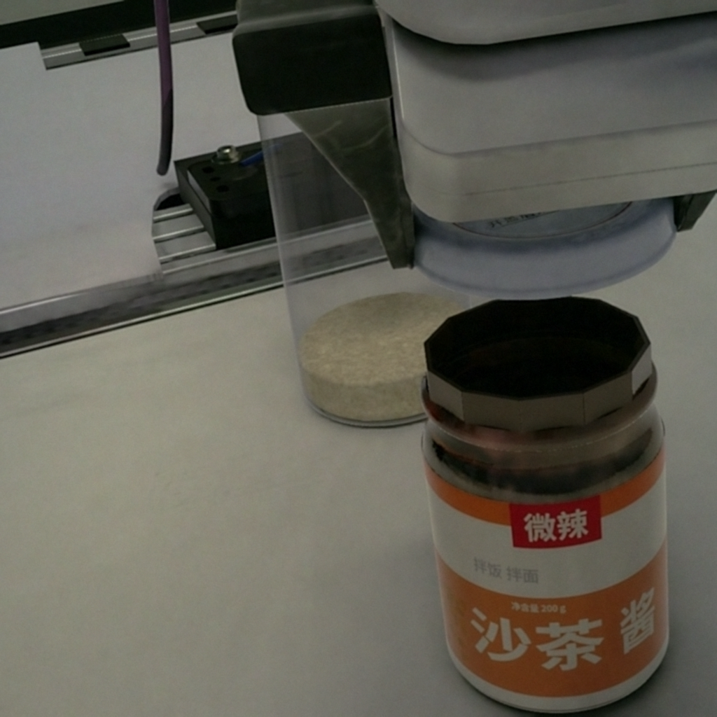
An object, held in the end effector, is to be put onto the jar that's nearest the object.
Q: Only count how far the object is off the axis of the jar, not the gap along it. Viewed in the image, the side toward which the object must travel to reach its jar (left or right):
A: Left
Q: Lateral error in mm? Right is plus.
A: 3.2 mm
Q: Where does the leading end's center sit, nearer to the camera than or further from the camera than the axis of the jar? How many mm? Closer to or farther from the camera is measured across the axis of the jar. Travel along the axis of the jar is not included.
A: 2.9 mm further
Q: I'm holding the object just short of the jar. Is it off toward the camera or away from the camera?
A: It's off away from the camera.
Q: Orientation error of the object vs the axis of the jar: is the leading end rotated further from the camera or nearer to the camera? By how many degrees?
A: 1° further
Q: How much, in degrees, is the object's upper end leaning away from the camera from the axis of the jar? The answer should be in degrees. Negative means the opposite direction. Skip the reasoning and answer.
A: -1
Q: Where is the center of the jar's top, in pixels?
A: (534, 342)
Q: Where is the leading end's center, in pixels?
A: (540, 239)
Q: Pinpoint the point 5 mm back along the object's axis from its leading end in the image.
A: (539, 219)
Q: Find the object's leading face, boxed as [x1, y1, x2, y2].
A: [409, 187, 676, 301]
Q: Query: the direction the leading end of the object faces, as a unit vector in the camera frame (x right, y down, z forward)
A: [0.14, 0.86, 0.49]
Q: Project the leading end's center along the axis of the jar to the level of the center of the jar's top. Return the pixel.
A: (546, 336)
